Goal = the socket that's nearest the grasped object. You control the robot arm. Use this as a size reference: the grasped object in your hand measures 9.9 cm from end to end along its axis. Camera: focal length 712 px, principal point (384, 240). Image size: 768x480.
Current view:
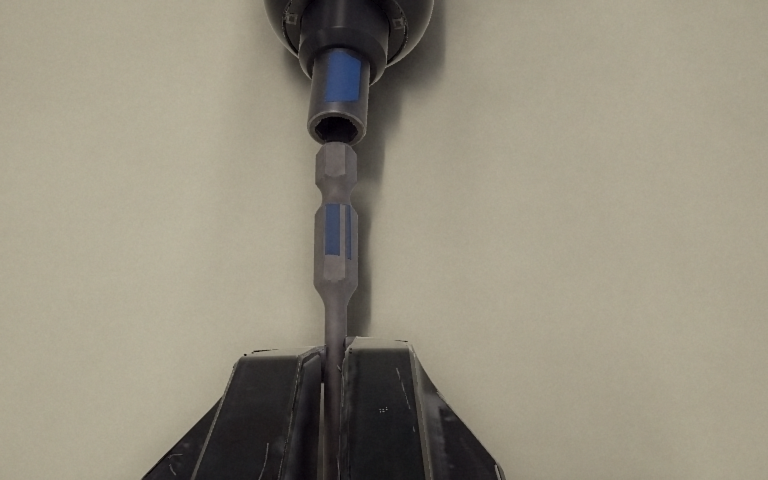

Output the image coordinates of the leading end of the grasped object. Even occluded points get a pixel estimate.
(336, 149)

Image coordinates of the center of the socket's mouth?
(336, 130)

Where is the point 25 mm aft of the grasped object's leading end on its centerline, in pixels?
(335, 283)

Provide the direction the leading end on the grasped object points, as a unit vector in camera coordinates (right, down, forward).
[-0.03, -0.91, 0.42]

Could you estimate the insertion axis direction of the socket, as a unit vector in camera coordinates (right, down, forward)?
[0.04, -0.86, 0.51]

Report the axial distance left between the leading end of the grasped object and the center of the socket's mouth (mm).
3

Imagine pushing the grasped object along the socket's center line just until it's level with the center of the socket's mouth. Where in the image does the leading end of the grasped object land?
(337, 137)

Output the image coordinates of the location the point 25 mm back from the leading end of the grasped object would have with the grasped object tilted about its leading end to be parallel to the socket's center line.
(325, 276)

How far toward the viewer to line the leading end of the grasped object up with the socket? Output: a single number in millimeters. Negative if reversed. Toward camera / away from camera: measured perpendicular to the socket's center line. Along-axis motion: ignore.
2

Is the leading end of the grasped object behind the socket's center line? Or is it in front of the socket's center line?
Behind

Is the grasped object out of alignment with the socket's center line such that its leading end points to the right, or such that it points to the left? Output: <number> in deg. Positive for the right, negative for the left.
-4

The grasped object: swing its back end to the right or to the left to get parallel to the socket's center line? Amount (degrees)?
4° left

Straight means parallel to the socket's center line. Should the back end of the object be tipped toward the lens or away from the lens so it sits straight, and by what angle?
Toward the lens, 5°
